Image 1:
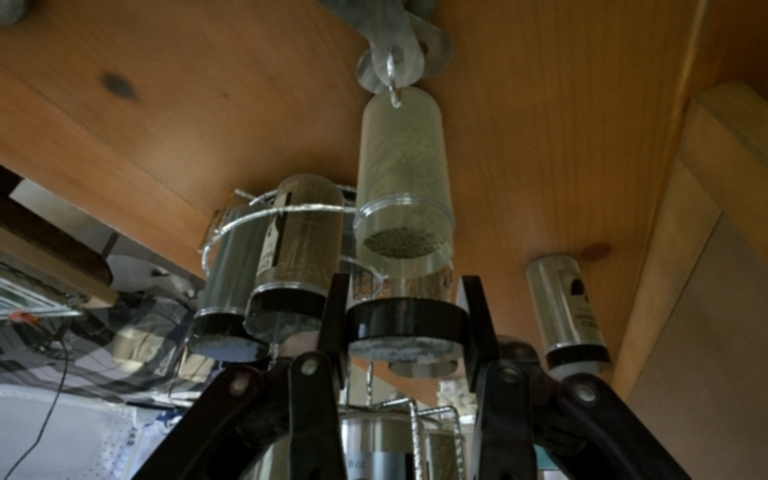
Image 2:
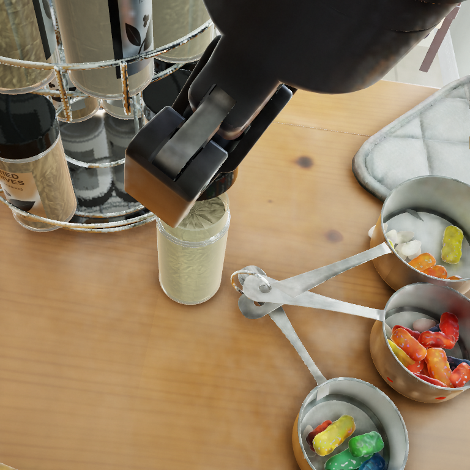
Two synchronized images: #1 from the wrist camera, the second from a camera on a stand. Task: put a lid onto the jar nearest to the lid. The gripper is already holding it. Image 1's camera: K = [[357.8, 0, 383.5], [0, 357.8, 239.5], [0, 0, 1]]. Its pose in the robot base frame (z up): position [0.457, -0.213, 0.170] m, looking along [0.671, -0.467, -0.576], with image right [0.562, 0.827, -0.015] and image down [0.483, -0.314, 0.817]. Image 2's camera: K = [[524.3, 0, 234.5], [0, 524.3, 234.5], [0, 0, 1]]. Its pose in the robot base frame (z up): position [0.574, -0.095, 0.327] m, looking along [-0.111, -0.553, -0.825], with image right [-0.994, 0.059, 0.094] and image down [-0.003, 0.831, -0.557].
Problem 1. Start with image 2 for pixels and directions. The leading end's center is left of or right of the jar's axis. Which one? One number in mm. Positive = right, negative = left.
-0.2
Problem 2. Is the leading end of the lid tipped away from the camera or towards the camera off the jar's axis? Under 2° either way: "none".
Towards
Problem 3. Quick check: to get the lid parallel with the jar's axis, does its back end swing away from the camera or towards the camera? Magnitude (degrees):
4° towards
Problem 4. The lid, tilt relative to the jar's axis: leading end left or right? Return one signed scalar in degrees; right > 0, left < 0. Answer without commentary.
5
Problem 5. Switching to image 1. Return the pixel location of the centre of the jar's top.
(404, 254)
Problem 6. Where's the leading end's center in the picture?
(406, 317)
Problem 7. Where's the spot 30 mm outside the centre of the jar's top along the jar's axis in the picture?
(406, 324)
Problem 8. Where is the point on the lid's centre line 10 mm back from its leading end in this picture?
(406, 345)
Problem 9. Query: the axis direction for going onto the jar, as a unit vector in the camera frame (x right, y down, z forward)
[0.01, -0.82, 0.58]
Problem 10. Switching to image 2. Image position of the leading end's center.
(195, 169)
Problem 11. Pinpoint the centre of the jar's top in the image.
(194, 201)
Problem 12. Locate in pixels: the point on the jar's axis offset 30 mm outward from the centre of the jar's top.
(195, 166)
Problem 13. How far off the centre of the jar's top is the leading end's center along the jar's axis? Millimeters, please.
27.6 mm
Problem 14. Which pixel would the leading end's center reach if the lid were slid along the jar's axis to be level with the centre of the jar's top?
(193, 201)
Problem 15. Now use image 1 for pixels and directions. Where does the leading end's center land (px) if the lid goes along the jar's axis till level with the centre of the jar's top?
(404, 254)
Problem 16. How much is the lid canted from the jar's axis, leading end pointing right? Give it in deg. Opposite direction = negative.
1
